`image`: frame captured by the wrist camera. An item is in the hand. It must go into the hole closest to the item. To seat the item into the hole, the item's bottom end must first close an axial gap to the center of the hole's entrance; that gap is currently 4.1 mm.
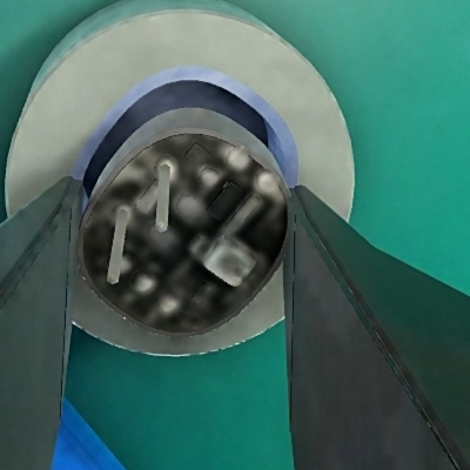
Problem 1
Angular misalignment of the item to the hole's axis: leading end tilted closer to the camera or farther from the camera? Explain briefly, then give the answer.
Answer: If it were straight, the item would be seen about 19° from end-on
It's seen about 25° from end-on
Its rear end leans 25 - 19 = 6° farther from the camera, so its leading end points closer to the camera
Final answer: closer
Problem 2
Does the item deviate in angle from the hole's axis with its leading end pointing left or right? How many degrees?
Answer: right, 6°
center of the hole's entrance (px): x=183, y=184
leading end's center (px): x=185, y=199
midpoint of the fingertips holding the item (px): x=183, y=288
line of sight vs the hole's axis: 18°
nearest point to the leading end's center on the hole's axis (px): x=186, y=194
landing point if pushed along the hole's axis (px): x=183, y=189
